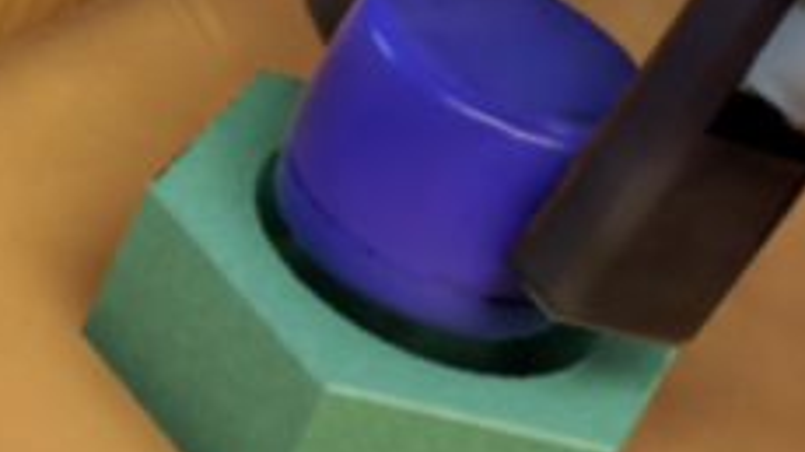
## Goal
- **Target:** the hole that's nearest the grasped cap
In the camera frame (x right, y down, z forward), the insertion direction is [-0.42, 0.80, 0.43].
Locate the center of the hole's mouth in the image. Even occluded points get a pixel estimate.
x=432, y=250

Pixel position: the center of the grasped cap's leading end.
x=422, y=238

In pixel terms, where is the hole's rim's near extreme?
x=385, y=342

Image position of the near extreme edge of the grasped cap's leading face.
x=384, y=313

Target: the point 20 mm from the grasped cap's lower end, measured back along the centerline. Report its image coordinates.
x=509, y=61

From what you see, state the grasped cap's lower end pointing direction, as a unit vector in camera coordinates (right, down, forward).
[-0.41, 0.81, 0.41]

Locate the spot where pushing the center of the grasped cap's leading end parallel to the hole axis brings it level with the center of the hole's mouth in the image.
x=415, y=253

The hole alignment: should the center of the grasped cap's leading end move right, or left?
Right

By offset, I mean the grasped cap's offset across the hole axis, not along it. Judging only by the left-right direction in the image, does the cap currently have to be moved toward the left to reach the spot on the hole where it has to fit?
No

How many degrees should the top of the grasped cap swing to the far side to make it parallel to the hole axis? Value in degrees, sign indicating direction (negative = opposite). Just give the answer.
-1

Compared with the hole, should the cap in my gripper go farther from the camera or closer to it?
It should go farther from the camera.

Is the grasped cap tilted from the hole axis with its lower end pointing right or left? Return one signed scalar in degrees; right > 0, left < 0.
1

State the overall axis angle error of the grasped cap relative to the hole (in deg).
1°
